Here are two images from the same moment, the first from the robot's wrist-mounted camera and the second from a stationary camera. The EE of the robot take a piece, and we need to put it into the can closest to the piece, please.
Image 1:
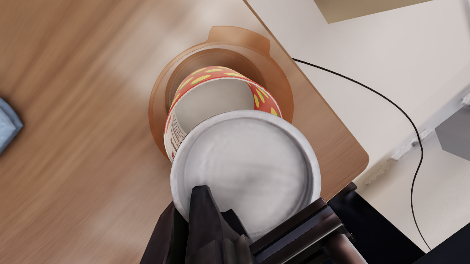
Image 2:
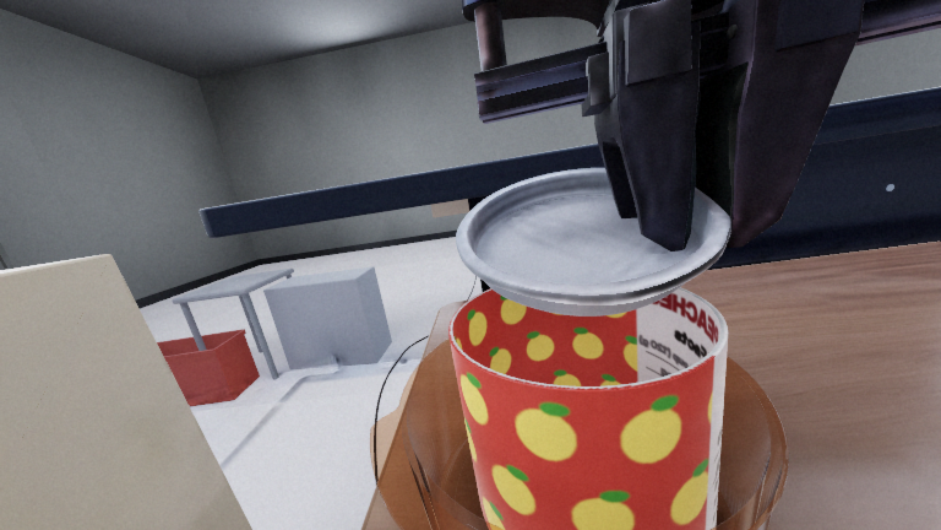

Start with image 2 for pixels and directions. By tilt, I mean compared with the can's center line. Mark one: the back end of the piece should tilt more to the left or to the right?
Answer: left
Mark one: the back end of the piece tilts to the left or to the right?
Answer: right
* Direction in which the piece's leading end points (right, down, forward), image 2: [0.21, 0.81, 0.55]
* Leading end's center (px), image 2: [575, 243]
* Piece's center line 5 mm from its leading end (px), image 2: [574, 227]
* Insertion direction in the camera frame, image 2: [0.15, 0.96, 0.25]
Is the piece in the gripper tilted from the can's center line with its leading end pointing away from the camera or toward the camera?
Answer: Away
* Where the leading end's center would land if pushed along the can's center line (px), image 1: [238, 162]
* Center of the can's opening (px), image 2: [568, 309]
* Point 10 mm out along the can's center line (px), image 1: [230, 147]
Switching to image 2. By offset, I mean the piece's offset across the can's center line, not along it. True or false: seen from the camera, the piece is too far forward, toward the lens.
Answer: False
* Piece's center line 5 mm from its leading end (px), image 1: [244, 180]
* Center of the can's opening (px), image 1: [227, 138]
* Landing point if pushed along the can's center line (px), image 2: [578, 287]
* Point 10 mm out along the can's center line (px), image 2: [565, 272]
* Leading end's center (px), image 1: [244, 177]
